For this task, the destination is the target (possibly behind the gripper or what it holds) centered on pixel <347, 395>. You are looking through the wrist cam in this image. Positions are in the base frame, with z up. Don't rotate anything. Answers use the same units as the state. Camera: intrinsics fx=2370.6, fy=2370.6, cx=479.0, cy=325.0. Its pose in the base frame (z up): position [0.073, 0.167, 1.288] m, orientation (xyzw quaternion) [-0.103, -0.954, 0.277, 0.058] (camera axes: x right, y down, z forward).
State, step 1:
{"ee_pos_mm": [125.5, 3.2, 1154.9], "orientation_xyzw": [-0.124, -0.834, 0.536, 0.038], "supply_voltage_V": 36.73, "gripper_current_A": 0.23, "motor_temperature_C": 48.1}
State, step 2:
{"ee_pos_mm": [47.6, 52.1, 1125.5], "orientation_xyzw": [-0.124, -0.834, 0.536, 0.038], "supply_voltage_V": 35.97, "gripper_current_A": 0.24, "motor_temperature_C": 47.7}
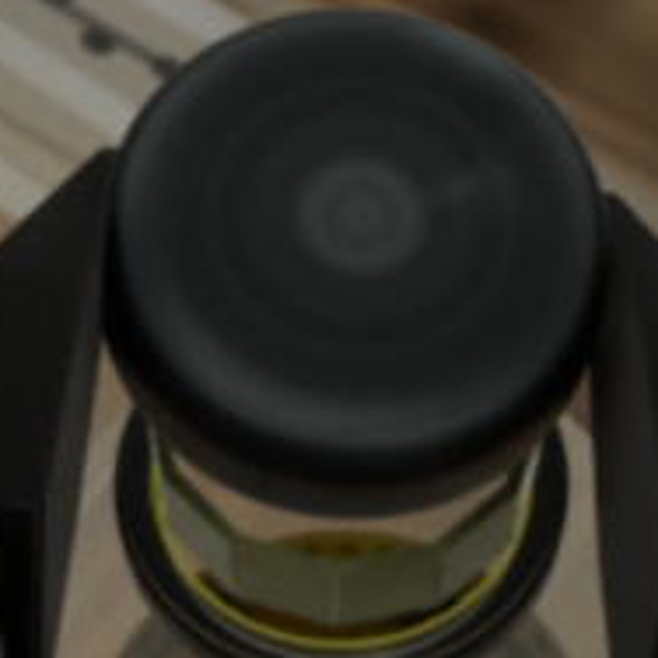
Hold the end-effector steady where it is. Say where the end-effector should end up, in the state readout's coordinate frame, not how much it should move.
[47.6, 52.1, 1125.5]
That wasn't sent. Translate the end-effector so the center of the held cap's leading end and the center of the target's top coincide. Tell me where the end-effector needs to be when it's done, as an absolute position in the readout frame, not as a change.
[47.8, 52.5, 1108.5]
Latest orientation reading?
[-0.124, -0.834, 0.536, 0.038]
